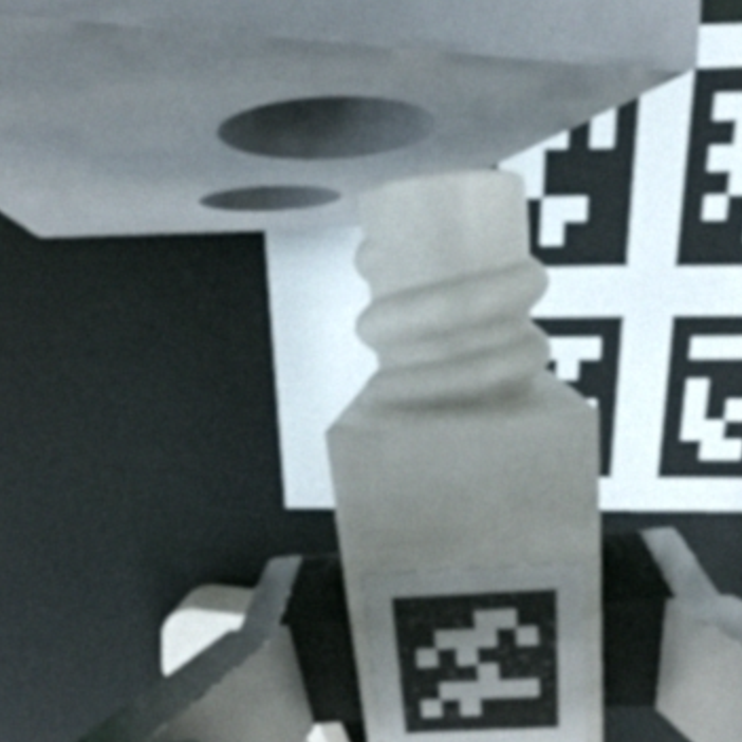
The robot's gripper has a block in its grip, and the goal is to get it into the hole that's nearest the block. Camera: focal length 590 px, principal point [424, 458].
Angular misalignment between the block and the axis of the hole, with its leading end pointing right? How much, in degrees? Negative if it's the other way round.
-1

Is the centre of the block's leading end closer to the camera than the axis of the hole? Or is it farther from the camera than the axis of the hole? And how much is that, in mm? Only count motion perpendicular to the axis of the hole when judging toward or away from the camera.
Closer, 4 mm

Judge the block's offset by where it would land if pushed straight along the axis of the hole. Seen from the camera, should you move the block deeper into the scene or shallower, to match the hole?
Deeper

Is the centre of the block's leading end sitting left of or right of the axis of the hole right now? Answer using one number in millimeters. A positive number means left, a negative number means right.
-13

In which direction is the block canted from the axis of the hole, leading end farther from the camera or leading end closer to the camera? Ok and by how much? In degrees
Closer, 1 degree

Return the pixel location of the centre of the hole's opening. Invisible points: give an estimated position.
[329, 133]

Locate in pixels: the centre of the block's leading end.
[441, 186]

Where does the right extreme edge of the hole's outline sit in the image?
[437, 125]

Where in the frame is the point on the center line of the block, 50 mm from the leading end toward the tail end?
[470, 563]

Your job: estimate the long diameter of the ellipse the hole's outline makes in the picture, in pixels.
220 px

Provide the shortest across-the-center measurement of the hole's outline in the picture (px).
63 px

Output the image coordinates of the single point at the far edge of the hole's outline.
[339, 158]

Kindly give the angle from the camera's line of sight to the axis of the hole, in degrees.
76 degrees

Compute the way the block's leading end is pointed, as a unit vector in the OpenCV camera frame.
[-0.09, -0.96, -0.27]

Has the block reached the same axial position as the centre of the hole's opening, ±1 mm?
No

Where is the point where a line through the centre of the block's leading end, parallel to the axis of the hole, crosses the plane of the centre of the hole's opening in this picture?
[436, 114]

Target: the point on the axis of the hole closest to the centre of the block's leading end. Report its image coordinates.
[337, 200]

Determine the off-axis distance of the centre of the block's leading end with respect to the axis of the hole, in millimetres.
14 mm
